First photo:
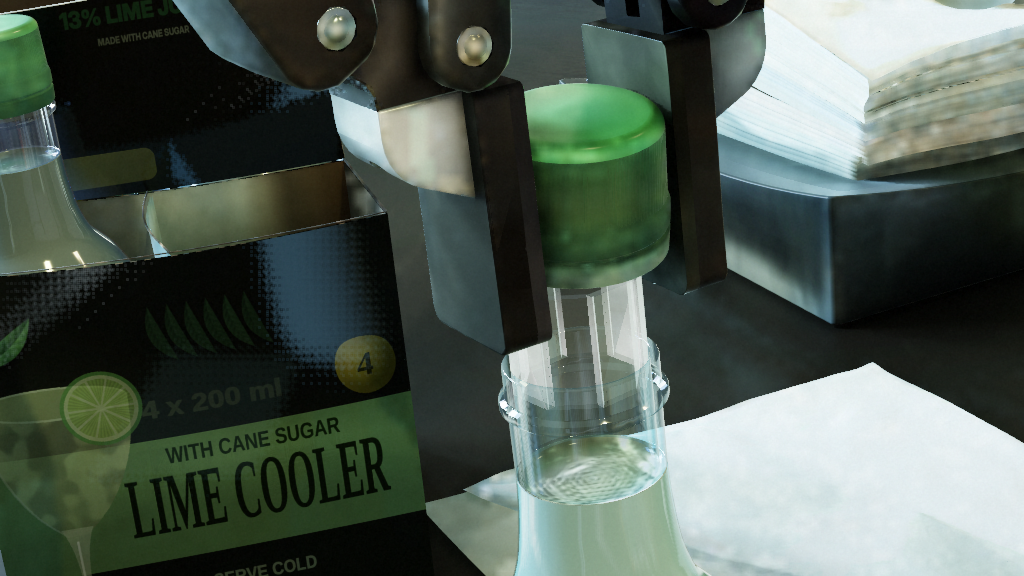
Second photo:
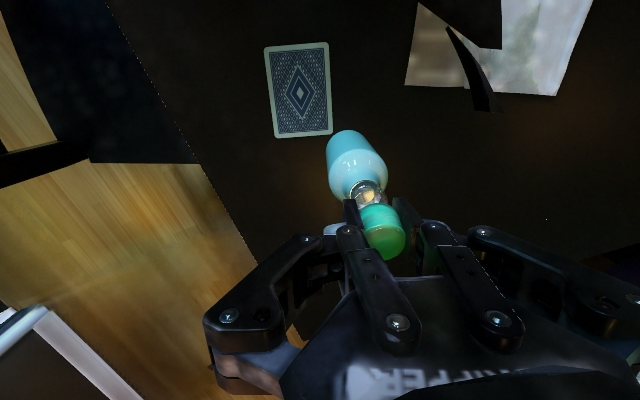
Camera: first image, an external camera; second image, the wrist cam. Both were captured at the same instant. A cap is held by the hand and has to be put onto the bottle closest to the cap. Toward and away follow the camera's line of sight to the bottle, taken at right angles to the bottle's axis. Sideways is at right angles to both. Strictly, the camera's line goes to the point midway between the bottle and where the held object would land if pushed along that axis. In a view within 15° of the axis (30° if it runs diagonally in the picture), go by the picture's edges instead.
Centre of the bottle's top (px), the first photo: (570, 273)
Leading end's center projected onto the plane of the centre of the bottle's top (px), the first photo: (581, 274)
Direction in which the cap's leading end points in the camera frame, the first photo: [0.04, 0.88, 0.47]
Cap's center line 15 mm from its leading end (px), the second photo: (381, 237)
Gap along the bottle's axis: 4 mm
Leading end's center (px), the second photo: (375, 221)
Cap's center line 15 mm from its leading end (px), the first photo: (576, 150)
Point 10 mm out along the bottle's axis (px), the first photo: (563, 207)
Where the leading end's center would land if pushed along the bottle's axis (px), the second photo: (374, 218)
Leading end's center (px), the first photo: (578, 247)
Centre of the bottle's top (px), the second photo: (373, 215)

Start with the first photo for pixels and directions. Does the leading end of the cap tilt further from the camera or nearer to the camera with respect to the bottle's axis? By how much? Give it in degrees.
6 degrees further
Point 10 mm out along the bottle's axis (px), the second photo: (376, 223)

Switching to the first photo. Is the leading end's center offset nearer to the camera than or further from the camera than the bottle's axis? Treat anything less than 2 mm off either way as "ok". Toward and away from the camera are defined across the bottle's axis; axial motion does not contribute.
ok

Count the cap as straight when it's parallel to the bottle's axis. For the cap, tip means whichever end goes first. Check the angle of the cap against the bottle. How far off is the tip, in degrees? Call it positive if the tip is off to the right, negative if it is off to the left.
-4°

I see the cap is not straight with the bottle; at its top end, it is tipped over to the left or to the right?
It is tipped to the right.

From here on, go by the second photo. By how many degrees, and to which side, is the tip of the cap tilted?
3° to the right

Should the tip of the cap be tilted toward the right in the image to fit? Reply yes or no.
no
